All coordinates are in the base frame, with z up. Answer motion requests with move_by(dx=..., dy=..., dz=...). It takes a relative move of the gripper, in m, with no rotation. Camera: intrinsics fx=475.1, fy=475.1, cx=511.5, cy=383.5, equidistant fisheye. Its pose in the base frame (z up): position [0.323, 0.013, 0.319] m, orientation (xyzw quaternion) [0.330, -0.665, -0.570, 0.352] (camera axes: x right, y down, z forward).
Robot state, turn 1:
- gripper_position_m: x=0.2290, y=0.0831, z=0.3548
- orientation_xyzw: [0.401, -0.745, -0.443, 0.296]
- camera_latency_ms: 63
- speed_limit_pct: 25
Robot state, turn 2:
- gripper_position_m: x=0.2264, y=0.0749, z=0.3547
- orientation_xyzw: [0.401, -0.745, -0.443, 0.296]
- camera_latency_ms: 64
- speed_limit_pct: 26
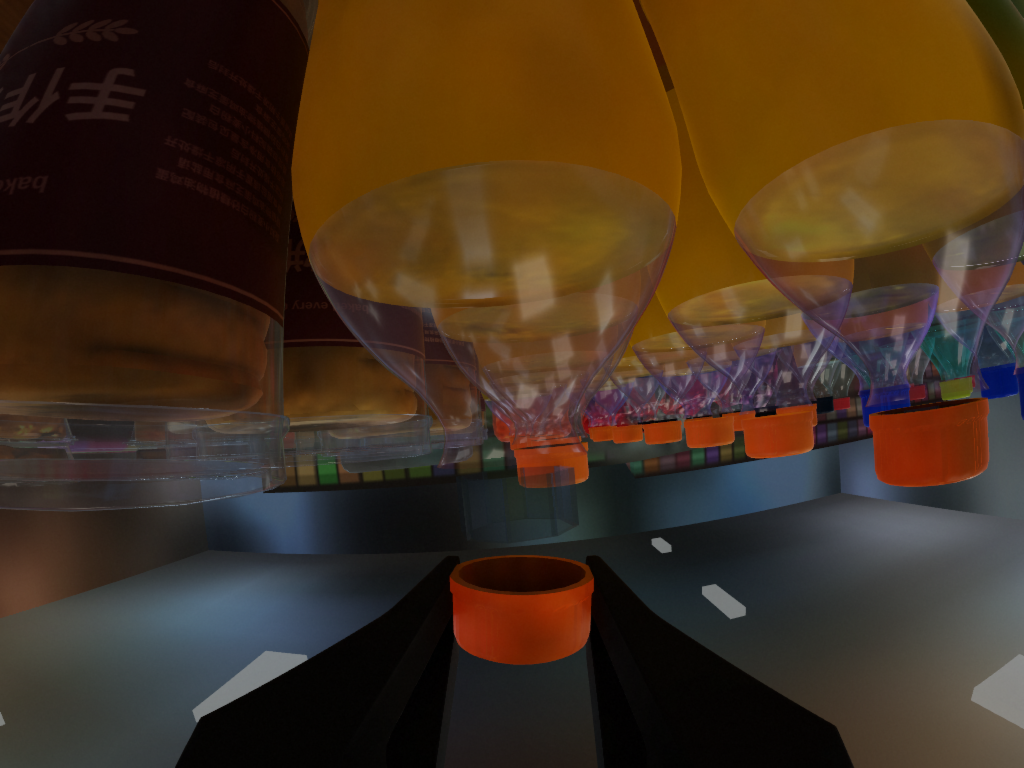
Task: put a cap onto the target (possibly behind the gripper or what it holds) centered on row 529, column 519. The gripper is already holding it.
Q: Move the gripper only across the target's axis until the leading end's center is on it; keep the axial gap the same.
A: move_by(dx=-0.0022, dy=0.0012, dz=0.0000)
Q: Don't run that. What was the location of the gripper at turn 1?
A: x=0.2290, y=0.0831, z=0.3548
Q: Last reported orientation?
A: [0.401, -0.745, -0.443, 0.296]
